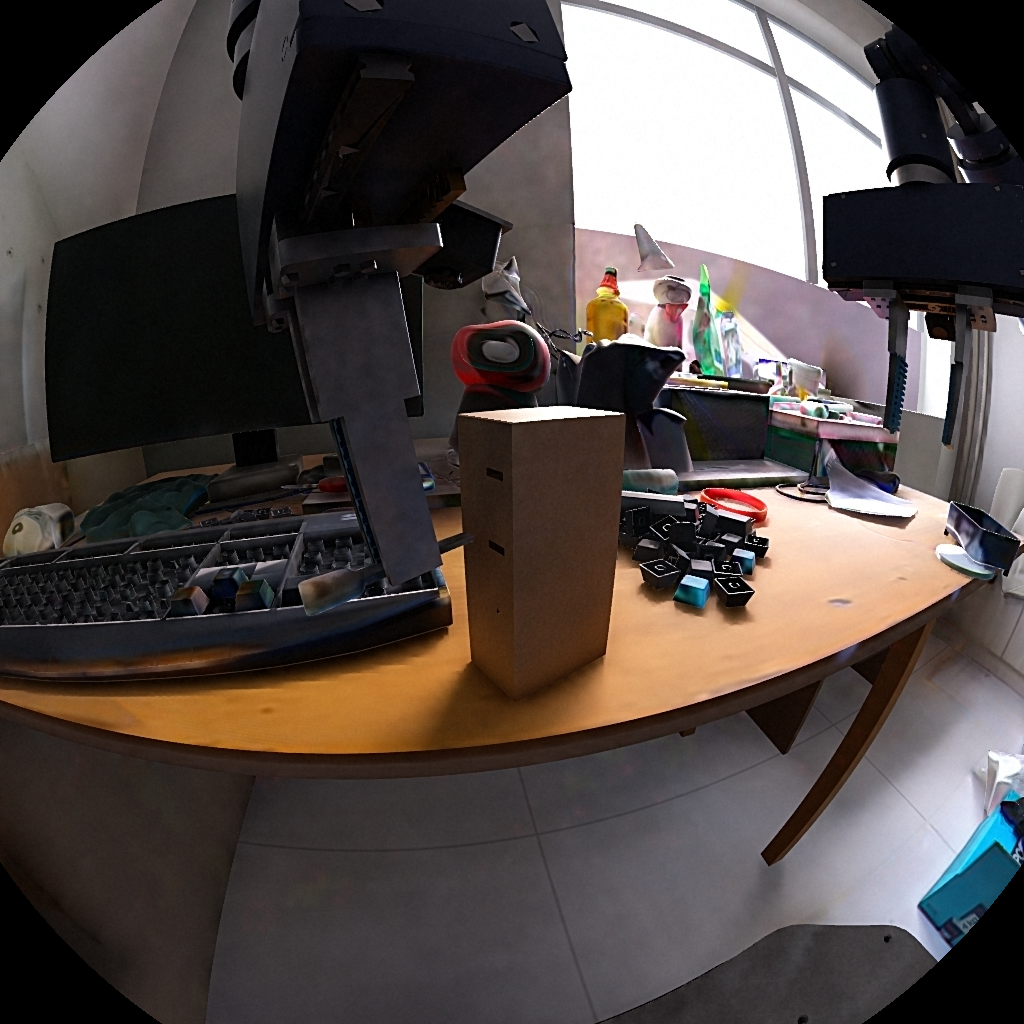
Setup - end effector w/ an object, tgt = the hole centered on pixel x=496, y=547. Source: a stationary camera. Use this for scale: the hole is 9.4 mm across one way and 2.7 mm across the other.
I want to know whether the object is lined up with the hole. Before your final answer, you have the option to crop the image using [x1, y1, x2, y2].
[430, 480, 540, 590]
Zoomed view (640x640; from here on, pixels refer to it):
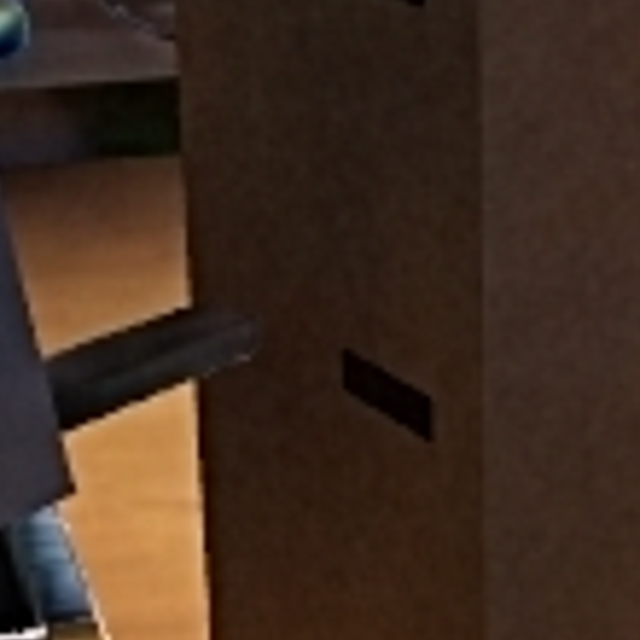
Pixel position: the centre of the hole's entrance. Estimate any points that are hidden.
(386, 393)
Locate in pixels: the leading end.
(243, 321)
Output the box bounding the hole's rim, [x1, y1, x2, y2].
[340, 345, 433, 444]
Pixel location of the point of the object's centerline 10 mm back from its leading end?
(93, 378)
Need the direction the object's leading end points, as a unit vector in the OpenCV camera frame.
[0.80, -0.29, 0.53]
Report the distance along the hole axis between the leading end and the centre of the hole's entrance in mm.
4 mm
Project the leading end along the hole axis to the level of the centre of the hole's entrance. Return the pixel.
(301, 306)
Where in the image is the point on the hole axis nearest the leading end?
(326, 410)
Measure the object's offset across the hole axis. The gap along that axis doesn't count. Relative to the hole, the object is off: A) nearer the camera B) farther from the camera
B
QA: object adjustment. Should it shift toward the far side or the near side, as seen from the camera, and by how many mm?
Near side, 7 mm
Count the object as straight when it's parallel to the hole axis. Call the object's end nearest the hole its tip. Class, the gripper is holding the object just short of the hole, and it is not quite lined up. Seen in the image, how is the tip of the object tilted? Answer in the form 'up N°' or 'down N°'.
up 5.5°
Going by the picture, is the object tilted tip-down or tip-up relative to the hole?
tip-up
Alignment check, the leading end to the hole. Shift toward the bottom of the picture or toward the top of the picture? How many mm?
down, 6 mm
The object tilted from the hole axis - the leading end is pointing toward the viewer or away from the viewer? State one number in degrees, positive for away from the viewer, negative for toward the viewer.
-1.3
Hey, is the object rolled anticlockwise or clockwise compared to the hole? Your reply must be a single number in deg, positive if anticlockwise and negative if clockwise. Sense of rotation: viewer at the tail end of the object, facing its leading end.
4.6
